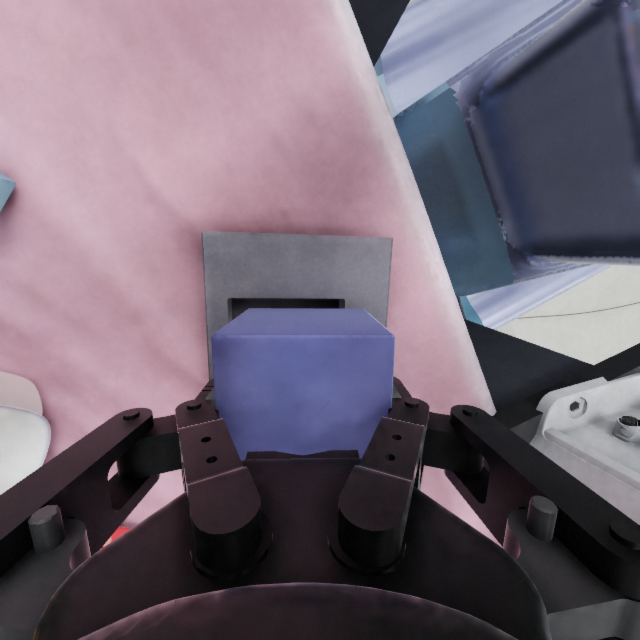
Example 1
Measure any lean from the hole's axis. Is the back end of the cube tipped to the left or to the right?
left
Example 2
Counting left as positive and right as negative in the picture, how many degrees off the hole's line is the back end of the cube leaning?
6°
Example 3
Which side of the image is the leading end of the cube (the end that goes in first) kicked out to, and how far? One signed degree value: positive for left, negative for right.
-6°
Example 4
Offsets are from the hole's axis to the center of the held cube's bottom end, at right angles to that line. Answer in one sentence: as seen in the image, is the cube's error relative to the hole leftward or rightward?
Its error is rightward.
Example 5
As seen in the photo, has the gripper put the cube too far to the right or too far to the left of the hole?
It has put it too far to the right.
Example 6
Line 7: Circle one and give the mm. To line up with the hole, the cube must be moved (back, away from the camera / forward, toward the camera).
Forward, toward the camera, 6.3 mm
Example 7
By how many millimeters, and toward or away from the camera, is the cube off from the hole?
6.3 mm away from the camera.
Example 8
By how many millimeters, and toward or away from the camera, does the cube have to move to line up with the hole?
6.3 mm toward the camera.
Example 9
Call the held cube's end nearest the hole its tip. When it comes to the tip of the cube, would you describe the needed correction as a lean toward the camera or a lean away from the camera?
Toward
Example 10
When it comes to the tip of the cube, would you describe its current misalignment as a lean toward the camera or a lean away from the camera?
Away
